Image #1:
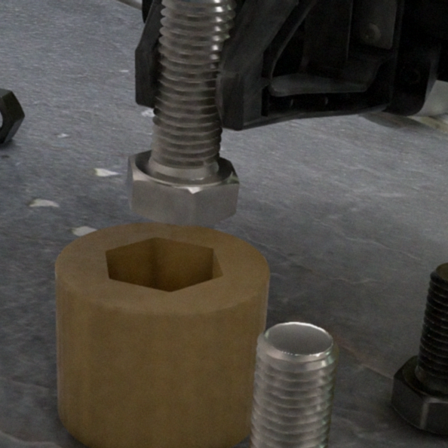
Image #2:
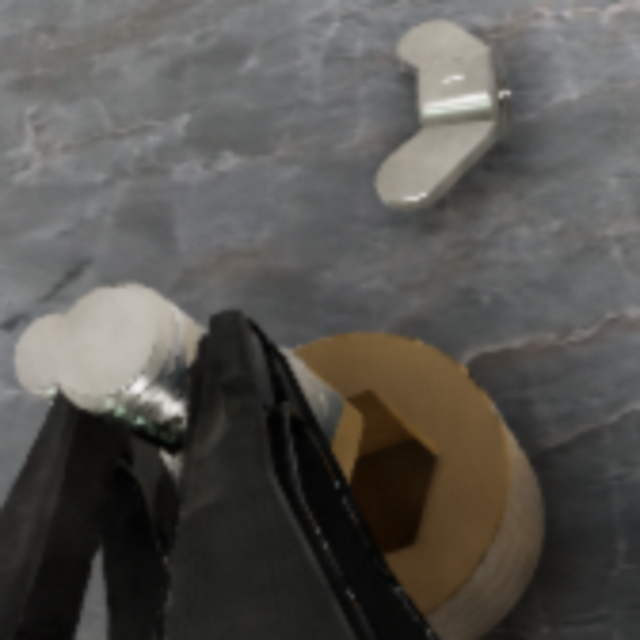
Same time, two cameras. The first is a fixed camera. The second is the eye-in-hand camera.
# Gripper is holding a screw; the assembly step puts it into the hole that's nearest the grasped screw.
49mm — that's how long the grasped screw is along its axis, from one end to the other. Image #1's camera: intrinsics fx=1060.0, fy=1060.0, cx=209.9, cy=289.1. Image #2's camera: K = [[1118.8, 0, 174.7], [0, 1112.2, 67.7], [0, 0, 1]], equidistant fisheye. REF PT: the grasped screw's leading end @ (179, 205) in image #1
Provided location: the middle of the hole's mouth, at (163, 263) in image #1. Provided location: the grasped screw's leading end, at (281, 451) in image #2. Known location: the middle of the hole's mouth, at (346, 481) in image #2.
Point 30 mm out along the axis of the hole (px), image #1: (166, 144)
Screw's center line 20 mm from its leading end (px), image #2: (220, 414)
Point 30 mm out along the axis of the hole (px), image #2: (281, 429)
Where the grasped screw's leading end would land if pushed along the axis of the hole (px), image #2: (316, 478)
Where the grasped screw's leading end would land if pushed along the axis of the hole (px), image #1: (177, 270)
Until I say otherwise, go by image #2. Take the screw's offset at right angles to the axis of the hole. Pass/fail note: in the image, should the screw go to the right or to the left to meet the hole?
To the right
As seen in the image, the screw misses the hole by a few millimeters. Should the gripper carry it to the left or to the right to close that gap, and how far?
To the right, 5 mm
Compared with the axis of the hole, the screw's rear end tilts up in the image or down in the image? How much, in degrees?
0°
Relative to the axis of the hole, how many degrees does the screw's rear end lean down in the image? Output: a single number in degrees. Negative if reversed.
0
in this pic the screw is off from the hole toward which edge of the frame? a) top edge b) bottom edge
a
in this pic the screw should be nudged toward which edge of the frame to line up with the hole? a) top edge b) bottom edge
b
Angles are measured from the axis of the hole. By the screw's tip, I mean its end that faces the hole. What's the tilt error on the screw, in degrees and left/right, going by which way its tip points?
4° right
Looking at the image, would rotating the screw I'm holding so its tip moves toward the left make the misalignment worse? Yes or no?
No
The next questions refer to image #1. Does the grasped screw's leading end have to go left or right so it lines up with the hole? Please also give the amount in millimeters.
3 mm left
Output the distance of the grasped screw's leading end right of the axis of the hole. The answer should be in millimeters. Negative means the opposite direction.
+3
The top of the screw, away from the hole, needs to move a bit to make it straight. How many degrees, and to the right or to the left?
3° to the left
